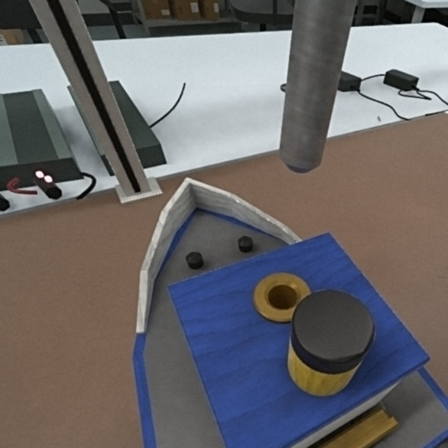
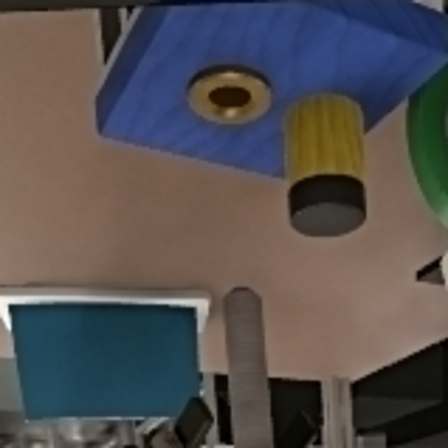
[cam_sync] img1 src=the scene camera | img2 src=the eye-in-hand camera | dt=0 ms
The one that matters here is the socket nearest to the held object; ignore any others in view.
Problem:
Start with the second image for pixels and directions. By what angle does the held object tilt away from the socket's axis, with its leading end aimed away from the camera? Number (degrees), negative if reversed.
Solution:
8

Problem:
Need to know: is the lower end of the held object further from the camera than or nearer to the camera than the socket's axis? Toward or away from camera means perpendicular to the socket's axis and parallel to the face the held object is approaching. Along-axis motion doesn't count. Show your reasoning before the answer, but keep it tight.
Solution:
The second image: leading end at (241, 291), socket at (230, 101)
The first image: leading end at (298, 167), socket at (282, 294)
Let g be the gap along the axis, d the offset away from the second image's camera, and s the offset to the right in the second image
s ≈ -0.3 mm
In the second image it looks 31.0 mm out along the axis: 0.88 g + 0.47 d = 31.0
In the first image it looks 24.2 mm out along the axis: 0.57 g - 0.68 d - 0.47 s = 24.2
Solving: g = 37.4 mm, d = -4.0 mm
=> nearer
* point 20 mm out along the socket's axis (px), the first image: (284, 245)
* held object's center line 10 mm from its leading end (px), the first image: (308, 108)
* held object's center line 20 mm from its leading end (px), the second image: (249, 390)
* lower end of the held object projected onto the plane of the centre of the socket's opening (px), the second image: (228, 89)
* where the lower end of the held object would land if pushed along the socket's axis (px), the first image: (290, 285)
